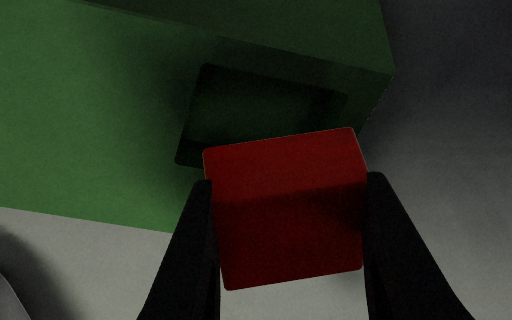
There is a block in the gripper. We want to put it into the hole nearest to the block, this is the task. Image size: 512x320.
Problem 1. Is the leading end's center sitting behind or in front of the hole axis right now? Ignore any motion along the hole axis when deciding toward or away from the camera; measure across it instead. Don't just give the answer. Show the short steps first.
Leading end at (280, 185), hole at (256, 131)
Gap along the axis ≈ 15.6 mm
Pushed straight in, it lands at (278, 135)
Its miss has a component of 4.5 px away from the viewer
Scale that way ≈ 2.91 px/mm
Offset = 4.5 / 2.91 = 1.5 mm
=> behind

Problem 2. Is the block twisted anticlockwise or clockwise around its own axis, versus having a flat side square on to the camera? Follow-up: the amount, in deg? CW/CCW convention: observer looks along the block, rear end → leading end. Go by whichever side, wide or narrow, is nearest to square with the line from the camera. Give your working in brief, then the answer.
Across its leading end, its midline runs from (210, 196) to (349, 174)
Square to the camera, that would run from (211, 201) to (349, 169)
So it's rolled about 6° clockwise
=> 6° clockwise

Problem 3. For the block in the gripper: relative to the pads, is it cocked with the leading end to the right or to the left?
left

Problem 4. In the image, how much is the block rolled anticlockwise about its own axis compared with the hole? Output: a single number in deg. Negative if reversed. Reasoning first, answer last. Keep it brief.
Across its leading end, its midline runs from (210, 196) to (349, 174)
Matched to the hole, that would run from (211, 180) to (344, 190)
So it's rolled about 20° anticlockwise
=> 20

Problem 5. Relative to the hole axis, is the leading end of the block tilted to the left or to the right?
left
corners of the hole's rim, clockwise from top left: (201, 61), (351, 94), (300, 186), (173, 163)
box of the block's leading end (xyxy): [201, 124, 353, 237]
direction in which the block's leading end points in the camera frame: [-0.15, -0.72, 0.68]
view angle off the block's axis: 50°
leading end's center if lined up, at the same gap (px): (257, 181)
